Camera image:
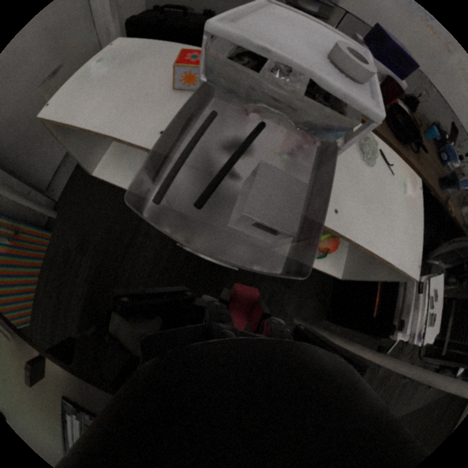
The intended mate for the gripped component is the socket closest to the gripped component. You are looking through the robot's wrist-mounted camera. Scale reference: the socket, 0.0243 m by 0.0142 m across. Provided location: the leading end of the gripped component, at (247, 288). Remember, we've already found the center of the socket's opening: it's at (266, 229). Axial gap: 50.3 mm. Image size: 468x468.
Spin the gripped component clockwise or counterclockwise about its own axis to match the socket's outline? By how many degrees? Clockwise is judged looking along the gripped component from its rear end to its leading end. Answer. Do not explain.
2° clockwise
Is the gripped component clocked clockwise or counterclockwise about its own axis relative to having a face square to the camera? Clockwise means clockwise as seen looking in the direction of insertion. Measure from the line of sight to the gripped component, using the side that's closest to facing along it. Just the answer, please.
clockwise
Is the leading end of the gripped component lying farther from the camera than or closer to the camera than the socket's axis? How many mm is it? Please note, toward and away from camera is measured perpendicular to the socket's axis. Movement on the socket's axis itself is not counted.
Unclear from this view: probably between 0 mm and 13 mm farther. I'd look again from closer, or from another side.
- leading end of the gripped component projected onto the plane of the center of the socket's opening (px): (266, 231)
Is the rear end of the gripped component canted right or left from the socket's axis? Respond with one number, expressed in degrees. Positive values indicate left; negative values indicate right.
3
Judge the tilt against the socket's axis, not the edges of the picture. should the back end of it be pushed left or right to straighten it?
right
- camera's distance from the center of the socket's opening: 16.8 cm
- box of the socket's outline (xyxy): [250, 222, 283, 235]
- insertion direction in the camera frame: [0.33, -0.92, 0.21]
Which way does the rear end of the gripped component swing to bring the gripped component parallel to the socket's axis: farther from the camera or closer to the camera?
closer
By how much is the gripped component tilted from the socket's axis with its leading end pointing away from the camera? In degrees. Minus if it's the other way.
-25
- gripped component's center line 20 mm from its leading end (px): (239, 307)
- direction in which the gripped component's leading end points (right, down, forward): [0.32, -0.92, -0.23]
